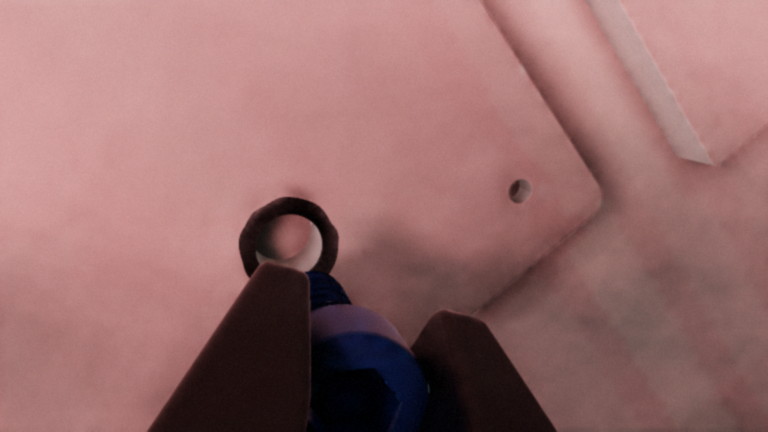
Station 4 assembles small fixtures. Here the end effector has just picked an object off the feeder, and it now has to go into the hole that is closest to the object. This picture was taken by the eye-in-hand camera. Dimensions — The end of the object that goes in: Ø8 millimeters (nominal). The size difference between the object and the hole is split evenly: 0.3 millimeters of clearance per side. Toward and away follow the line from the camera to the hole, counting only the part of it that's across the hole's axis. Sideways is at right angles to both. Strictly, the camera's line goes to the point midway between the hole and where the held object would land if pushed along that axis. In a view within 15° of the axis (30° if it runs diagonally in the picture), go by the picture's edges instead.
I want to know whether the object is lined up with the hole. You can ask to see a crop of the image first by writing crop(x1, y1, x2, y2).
crop(100, 92, 440, 432)
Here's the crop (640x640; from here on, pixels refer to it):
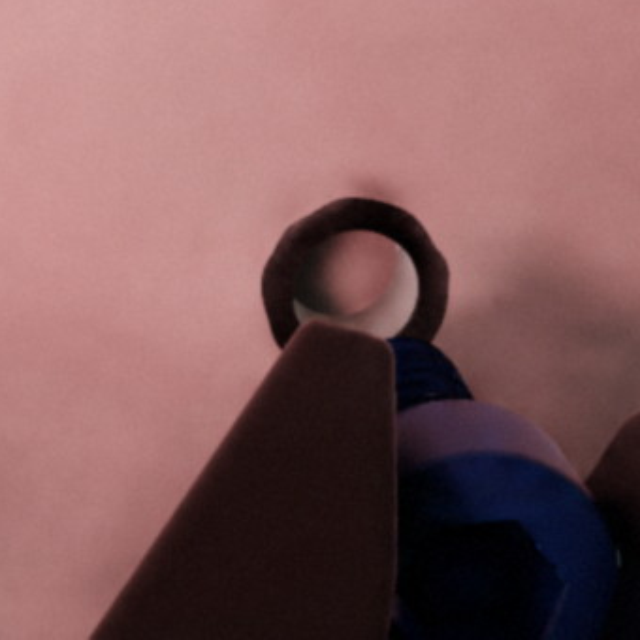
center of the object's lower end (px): [395, 399]
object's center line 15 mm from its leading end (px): [432, 488]
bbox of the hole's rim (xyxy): [292, 230, 419, 354]
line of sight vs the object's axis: 19°
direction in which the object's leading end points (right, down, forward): [-0.21, -0.19, 0.96]
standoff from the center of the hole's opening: 15.5 mm
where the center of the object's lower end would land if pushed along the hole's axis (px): [359, 327]
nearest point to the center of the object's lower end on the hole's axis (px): [392, 359]
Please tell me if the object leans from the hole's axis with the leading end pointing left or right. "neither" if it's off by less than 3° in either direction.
neither
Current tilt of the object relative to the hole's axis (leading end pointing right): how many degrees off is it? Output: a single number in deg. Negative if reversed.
1
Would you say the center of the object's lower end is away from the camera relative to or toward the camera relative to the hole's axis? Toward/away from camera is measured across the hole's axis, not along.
away
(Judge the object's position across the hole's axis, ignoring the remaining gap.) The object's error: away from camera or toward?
Away from the camera.
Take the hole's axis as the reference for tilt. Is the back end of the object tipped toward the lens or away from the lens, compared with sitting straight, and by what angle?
Toward the lens, 2°
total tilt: 3°
